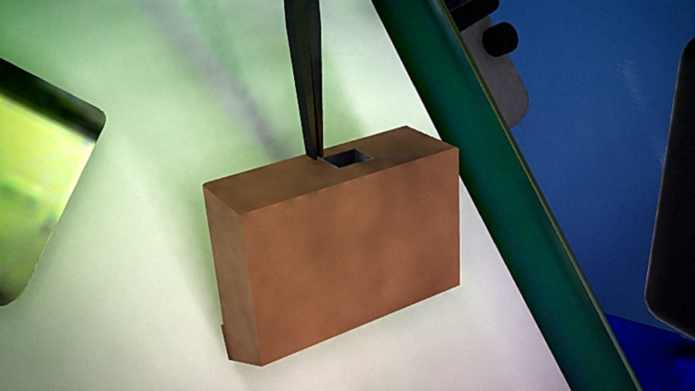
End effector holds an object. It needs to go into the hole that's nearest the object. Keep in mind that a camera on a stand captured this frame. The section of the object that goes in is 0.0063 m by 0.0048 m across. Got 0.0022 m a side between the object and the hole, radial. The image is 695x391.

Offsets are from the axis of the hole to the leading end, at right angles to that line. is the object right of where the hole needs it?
no
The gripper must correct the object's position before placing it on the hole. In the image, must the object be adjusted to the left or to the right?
To the right
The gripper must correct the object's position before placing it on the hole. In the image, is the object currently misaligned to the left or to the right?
To the left
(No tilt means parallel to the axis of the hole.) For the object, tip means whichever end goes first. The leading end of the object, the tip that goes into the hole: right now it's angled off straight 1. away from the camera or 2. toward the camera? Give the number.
1
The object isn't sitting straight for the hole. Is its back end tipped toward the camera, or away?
Toward
